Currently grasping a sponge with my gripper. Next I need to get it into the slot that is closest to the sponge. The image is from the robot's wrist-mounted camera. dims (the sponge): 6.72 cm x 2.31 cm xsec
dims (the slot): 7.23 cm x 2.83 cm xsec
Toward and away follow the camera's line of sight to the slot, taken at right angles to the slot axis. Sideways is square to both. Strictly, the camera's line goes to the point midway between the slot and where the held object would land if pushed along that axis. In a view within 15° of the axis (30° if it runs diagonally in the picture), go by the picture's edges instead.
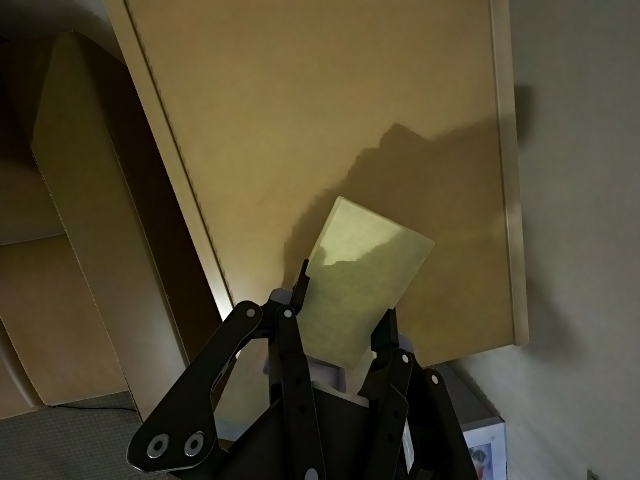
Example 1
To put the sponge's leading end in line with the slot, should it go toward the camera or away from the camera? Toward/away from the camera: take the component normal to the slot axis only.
Away
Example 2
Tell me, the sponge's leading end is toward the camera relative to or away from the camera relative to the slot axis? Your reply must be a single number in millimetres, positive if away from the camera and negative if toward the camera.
-3.4
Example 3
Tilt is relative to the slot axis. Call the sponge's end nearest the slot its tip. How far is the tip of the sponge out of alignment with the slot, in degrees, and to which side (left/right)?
2 degrees, left
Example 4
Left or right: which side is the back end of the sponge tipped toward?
Right
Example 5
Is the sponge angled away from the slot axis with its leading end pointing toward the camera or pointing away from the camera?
Toward
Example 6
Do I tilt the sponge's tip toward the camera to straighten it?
No.
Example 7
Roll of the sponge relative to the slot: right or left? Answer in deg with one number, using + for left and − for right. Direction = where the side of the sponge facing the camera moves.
0
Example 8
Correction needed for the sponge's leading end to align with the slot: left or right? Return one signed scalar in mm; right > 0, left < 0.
2.2
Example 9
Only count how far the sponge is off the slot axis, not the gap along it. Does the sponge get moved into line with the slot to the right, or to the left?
right
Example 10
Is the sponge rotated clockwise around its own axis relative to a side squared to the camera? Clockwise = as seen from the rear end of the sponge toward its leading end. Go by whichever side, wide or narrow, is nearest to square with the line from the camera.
No
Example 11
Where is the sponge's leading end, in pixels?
(313, 346)
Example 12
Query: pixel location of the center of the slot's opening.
(306, 366)
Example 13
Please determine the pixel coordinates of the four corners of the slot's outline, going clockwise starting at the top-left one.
(271, 341), (344, 360), (346, 393), (261, 373)
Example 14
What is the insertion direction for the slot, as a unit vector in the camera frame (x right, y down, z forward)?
[-0.32, 0.84, 0.43]
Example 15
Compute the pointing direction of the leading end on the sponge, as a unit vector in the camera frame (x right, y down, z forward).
[-0.42, 0.88, 0.24]
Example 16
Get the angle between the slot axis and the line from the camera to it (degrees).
33°
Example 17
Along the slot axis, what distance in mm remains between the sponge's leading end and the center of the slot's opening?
30.9 mm
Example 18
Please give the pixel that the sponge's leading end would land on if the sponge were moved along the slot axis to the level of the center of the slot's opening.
(303, 368)
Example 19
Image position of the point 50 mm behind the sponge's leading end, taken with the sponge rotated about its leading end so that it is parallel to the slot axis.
(335, 302)
